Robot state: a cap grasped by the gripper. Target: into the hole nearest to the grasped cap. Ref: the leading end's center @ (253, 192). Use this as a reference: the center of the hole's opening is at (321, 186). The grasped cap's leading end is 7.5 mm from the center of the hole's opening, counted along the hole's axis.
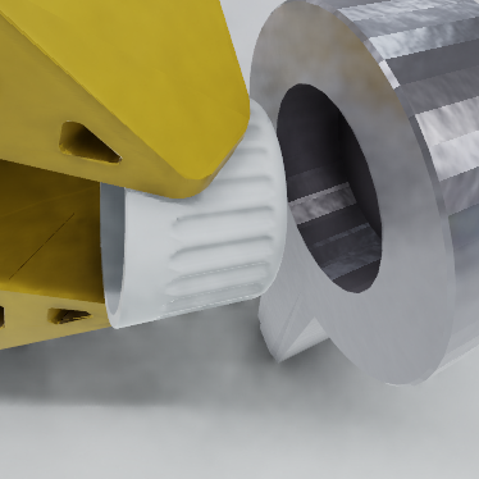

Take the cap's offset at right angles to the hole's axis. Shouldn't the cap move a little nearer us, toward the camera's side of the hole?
Yes
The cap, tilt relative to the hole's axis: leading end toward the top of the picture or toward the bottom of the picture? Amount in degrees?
11 degrees down
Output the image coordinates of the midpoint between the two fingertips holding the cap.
(202, 223)
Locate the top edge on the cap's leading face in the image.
(244, 99)
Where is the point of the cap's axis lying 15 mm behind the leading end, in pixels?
(150, 203)
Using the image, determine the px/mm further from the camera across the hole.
2.8
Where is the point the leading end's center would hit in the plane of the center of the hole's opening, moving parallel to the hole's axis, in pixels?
(297, 178)
